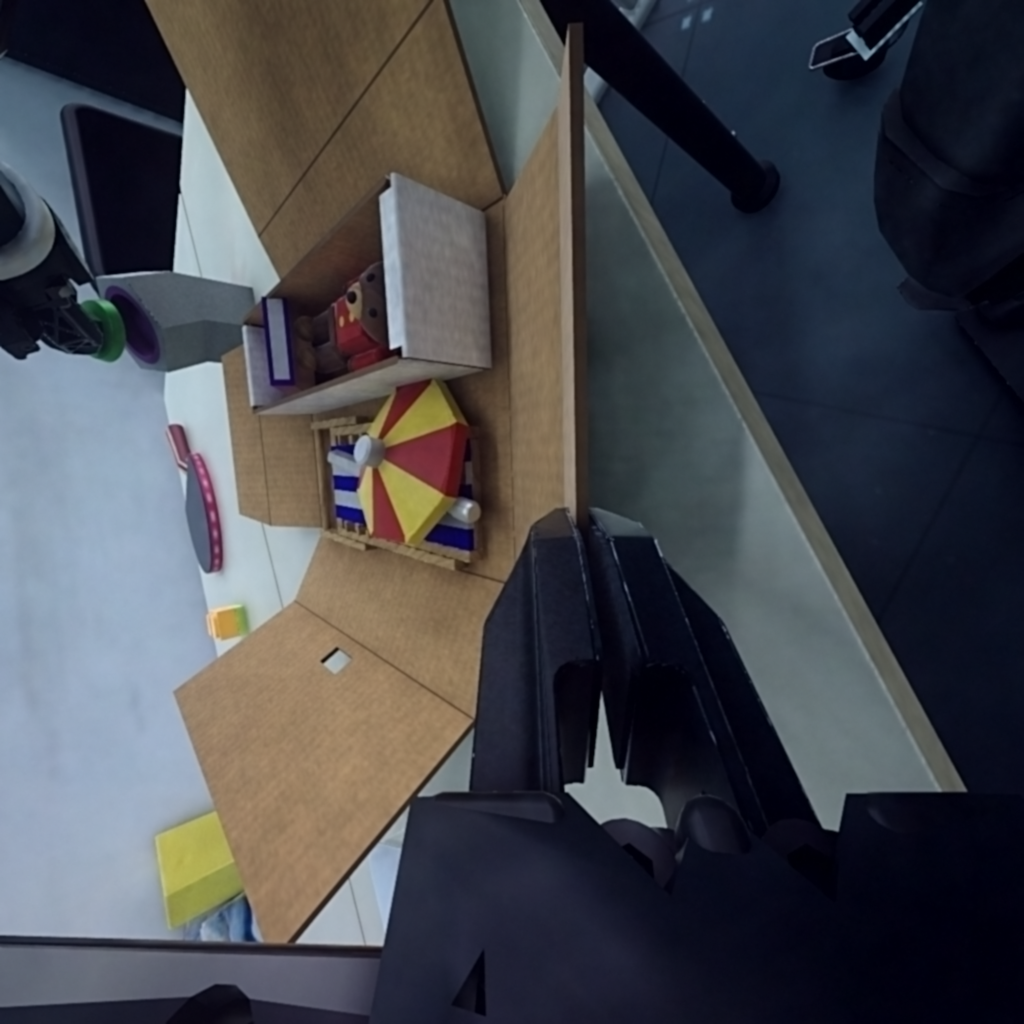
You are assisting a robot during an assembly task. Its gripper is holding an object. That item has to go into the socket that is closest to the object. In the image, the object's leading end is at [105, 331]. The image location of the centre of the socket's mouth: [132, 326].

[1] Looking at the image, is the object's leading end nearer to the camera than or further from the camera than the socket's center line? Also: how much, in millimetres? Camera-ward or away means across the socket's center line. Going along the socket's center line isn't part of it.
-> 2.5 mm further
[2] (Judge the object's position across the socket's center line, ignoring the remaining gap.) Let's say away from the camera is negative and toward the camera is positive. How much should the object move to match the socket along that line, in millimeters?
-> +2.5 mm
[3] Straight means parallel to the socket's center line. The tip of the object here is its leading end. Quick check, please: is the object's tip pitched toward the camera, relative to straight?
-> No
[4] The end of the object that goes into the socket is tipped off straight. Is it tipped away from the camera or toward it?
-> away
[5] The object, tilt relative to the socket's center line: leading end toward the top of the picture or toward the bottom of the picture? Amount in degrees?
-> 19° down
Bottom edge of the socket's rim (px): [149, 357]
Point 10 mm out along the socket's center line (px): [117, 329]
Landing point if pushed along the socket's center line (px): [130, 326]
